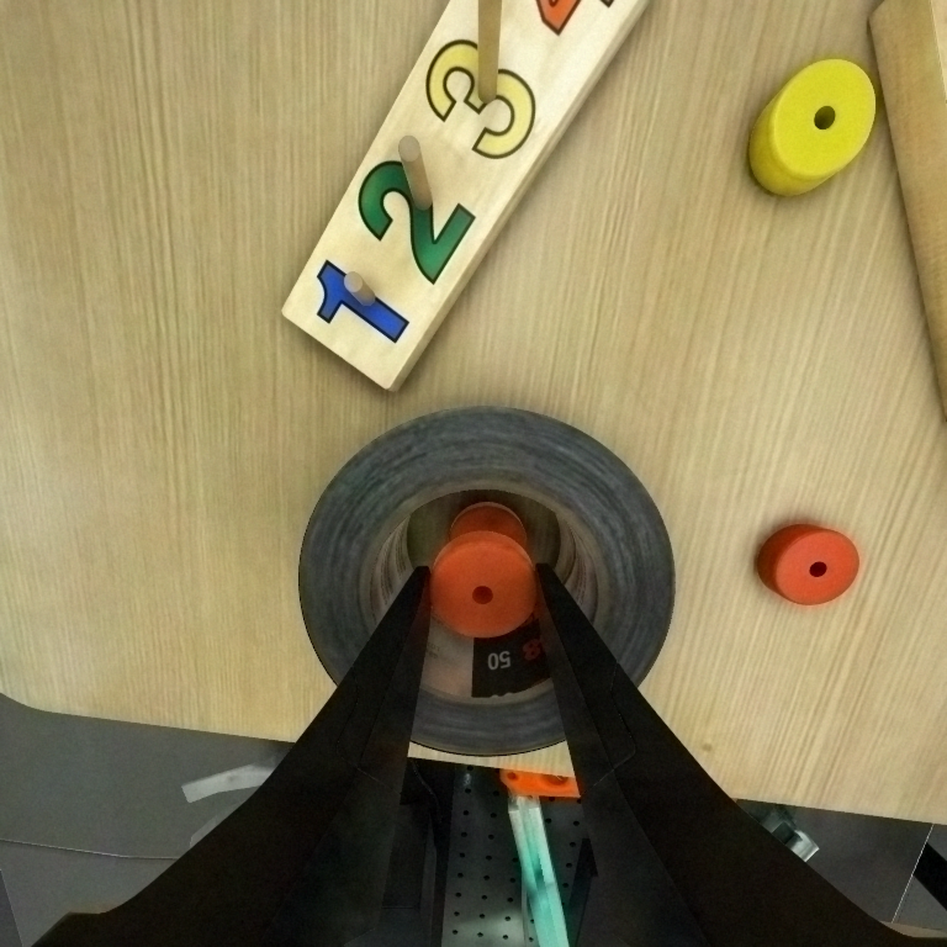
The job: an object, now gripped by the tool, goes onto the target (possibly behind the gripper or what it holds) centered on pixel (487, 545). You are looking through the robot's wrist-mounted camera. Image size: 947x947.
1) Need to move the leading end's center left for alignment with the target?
No
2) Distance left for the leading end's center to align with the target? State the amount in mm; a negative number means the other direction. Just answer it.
-2.1
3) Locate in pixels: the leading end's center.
[482, 576]
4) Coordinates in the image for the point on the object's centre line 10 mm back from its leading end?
[482, 593]
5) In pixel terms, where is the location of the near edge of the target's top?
[486, 506]
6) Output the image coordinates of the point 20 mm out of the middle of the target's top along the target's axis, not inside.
[488, 566]
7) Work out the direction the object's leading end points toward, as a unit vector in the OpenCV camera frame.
[0.03, -0.22, 0.98]
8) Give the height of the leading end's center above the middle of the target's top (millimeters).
27.8 mm
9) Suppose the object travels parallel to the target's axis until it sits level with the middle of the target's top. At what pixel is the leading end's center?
[482, 545]
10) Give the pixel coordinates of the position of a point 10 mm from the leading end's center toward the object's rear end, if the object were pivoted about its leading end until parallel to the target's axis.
[482, 591]
